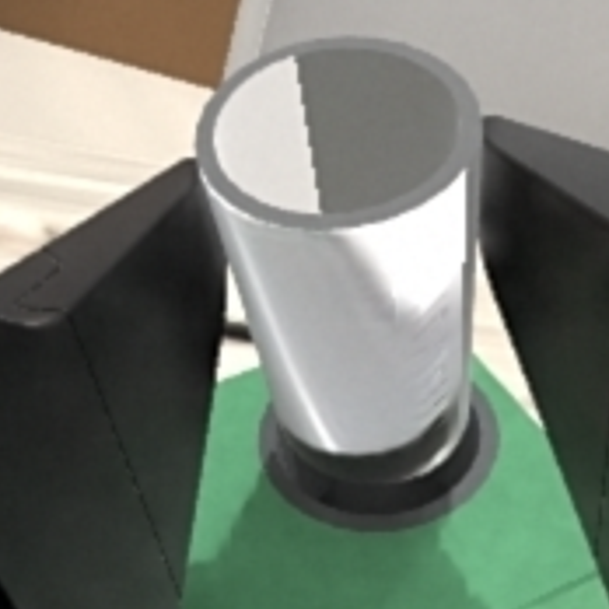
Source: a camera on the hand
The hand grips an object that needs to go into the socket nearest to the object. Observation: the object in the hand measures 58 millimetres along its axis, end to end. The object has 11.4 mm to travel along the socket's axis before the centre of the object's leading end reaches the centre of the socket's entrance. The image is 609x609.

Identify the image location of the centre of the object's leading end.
[370, 398]

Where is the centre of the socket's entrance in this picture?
[374, 429]

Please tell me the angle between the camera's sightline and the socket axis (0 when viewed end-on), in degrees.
42

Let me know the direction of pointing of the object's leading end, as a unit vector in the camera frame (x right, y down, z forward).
[0.14, 0.59, 0.80]

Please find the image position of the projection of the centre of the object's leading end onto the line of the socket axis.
[368, 385]

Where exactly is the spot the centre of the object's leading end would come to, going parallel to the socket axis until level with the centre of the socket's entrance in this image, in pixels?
[375, 441]

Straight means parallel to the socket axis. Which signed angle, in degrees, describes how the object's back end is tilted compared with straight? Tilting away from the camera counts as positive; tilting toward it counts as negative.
-11°

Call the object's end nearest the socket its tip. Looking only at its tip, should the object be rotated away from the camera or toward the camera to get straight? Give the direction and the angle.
Toward the camera, 11°

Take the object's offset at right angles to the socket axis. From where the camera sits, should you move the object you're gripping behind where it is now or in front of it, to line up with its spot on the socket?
Behind

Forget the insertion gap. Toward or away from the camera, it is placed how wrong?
Too much toward the camera
